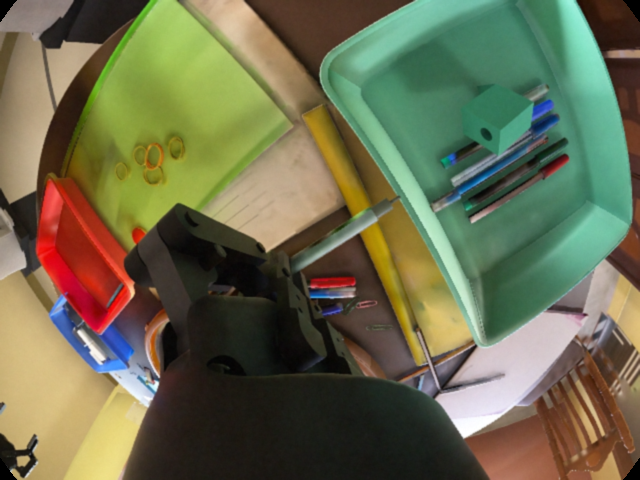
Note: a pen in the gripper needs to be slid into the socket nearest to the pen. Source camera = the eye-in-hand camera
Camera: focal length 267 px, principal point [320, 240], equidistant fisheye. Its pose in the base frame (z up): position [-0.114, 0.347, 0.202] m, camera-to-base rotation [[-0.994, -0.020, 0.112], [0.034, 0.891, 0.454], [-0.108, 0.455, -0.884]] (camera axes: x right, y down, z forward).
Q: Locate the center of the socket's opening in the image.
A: [486, 134]

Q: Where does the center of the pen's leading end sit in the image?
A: [400, 196]

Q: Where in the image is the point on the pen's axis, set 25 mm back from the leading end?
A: [364, 219]

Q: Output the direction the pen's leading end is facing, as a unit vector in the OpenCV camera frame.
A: [0.82, -0.53, -0.23]

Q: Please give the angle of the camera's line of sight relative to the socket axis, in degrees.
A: 52

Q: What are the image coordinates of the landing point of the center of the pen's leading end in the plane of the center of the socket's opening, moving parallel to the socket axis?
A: [485, 129]

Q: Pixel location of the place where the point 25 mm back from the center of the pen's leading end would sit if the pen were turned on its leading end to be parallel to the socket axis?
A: [366, 222]

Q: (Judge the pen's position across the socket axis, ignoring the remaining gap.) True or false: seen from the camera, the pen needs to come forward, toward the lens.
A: False

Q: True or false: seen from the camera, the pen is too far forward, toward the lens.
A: True

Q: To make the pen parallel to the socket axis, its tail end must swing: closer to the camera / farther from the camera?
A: Closer

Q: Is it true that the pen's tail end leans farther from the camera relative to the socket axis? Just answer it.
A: Yes

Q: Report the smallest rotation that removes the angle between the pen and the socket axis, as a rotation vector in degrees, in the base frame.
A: [6, -9, 1]

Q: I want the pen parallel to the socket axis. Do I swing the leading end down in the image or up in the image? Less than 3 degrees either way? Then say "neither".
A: Up

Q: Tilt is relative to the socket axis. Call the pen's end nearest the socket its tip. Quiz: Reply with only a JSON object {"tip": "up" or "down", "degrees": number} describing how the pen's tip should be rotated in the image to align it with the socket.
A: {"tip": "up", "degrees": 5}

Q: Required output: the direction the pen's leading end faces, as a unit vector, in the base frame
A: [-0.83, -0.55, -0.13]

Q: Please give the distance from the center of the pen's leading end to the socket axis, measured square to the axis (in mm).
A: 4.6
